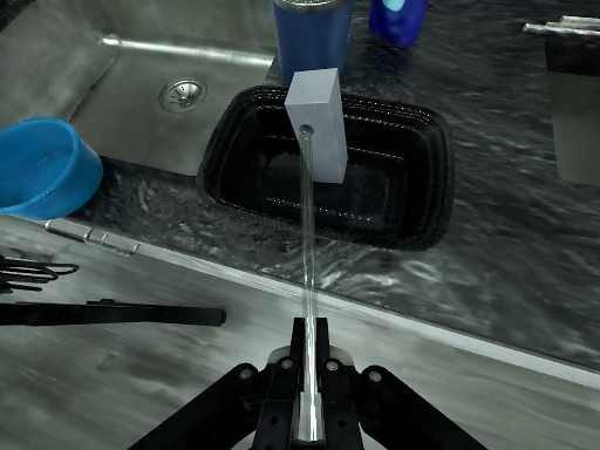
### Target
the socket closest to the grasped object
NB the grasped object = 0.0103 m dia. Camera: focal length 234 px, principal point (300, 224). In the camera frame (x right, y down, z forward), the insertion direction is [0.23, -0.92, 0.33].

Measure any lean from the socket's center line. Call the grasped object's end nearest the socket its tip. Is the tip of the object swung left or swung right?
It's swung left.

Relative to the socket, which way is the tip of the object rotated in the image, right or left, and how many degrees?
Left, 14.4 degrees

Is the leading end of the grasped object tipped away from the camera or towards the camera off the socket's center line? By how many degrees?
towards, 0.9°

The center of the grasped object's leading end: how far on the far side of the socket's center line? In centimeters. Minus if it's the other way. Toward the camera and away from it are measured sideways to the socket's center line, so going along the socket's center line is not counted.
0.1

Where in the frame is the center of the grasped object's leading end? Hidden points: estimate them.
(305, 134)

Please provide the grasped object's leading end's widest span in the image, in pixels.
13 px

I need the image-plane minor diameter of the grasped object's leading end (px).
8 px

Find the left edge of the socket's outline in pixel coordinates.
(299, 128)

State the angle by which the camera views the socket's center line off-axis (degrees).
48.8°

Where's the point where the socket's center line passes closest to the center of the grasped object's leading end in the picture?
(305, 133)

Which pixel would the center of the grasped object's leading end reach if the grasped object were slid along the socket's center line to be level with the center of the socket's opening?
(306, 130)

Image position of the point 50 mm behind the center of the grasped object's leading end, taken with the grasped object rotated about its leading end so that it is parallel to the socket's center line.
(290, 186)
